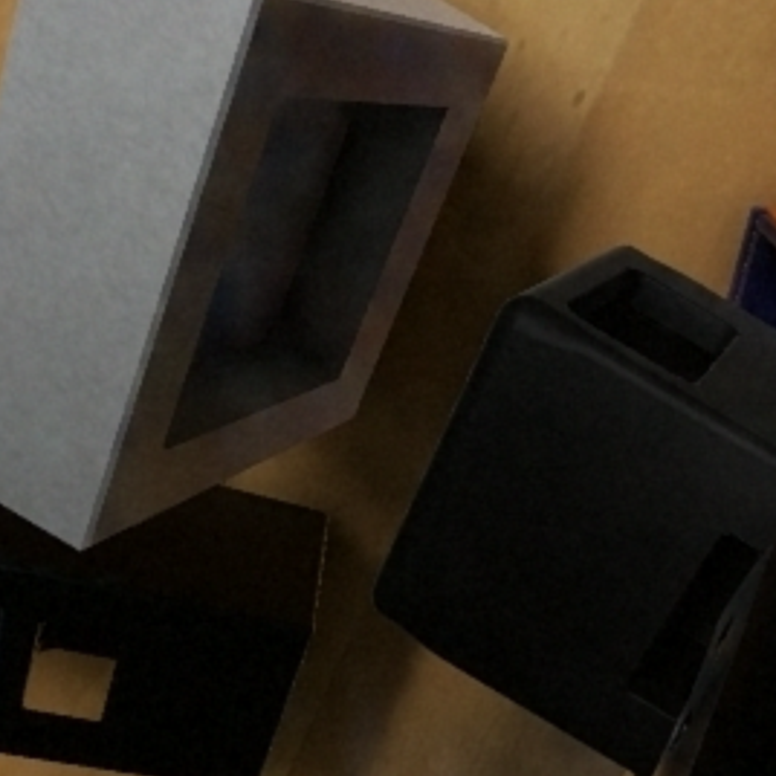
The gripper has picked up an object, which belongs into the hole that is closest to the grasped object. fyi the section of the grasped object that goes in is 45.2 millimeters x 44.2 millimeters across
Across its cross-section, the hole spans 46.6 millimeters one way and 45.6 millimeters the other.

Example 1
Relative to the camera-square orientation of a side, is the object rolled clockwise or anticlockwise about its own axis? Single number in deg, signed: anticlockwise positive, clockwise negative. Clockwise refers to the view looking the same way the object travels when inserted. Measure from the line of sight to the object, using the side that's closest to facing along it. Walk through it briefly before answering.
Across its leading end, its midline runs from (433,539) to (566,260)
Square to the camera, that would run from (409,554) to (582,263)
So it's rolled about 25° anticlockwise
Answer: +25
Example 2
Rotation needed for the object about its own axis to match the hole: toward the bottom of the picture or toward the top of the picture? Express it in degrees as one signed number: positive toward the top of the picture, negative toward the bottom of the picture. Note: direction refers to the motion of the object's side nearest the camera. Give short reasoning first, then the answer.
Across its leading end, its midline runs from (433,539) to (566,260)
Matched to the hole, that would run from (430,542) to (569,259)
So it's rolled about 2° toward the bottom of the picture
Answer: +2
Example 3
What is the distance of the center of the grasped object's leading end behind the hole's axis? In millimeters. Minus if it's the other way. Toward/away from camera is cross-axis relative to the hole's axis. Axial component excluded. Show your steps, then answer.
Leading end at (495,409), hole at (315,266)
Gap along the axis ≈ 32.0 mm
Pushed straight in, it lands at (283,283)
Its miss has a component of 19.3 px toward the viewer
Scale that way ≈ 3.22 px/mm
Offset = 19.3 / 3.22 = 6.0 mm
Answer: -6.0
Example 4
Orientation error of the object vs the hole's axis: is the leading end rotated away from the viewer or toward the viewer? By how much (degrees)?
1 degree toward
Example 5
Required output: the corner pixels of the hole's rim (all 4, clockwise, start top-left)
(280,96), (448,107), (339,378), (160,452)
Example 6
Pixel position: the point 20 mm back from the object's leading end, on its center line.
(627,489)
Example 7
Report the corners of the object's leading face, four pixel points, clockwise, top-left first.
(500,291), (615,237), (492,487), (357,607)
